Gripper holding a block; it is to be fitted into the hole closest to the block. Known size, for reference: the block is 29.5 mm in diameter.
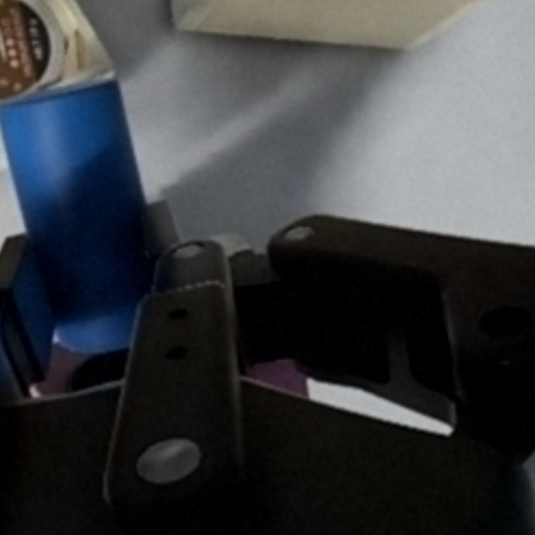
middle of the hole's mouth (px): [129, 372]
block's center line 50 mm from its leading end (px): [65, 132]
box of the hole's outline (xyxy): [70, 342, 189, 406]
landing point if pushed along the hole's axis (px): [126, 368]
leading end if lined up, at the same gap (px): [116, 327]
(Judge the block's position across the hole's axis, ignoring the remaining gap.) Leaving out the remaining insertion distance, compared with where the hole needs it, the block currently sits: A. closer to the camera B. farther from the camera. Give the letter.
B
